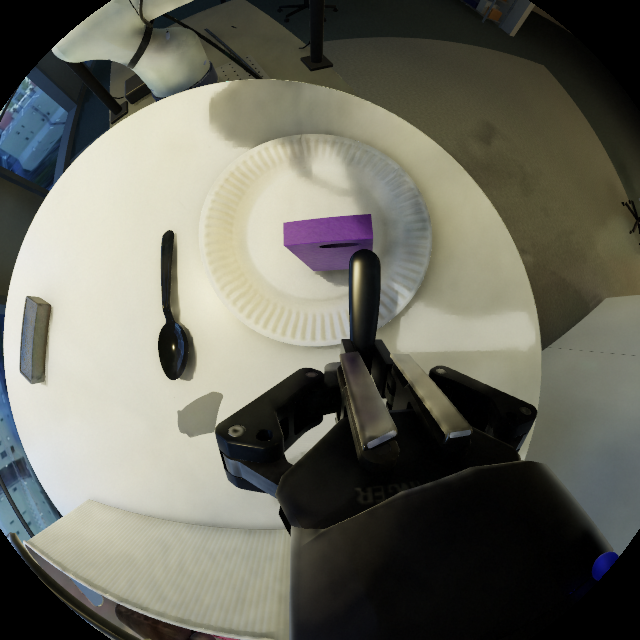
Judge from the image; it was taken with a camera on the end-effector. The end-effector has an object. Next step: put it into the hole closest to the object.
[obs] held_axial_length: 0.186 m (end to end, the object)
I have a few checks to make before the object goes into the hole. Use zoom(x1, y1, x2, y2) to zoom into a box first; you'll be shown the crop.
zoom(280, 200, 450, 370)
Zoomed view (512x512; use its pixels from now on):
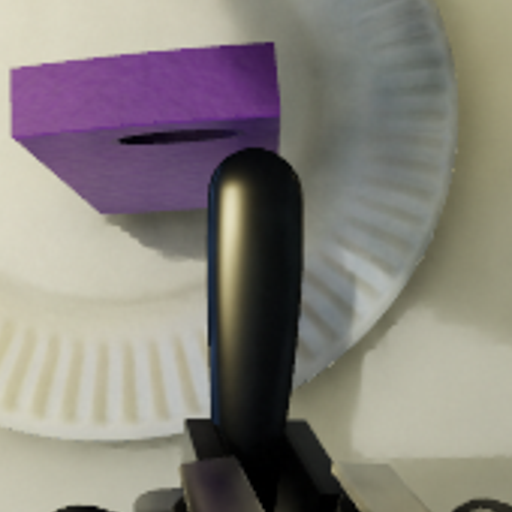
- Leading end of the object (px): (254, 148)
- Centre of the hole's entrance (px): (177, 137)
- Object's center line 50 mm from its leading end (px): (251, 385)
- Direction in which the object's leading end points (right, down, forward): [0.03, -1.00, -0.01]
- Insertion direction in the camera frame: [-0.04, -1.00, 0.01]
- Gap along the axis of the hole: 2.6 mm
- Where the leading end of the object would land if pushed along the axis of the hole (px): (253, 136)
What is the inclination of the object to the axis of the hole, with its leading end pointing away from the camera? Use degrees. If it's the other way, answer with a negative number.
-1
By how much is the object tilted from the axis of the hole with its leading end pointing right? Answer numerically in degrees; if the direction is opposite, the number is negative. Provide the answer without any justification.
4
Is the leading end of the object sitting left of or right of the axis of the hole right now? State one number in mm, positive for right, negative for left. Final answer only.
16.1
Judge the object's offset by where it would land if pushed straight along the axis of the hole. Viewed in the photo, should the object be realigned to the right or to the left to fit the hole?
Left
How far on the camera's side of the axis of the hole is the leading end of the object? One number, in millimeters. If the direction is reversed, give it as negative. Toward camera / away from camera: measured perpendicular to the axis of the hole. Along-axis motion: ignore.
-2.9
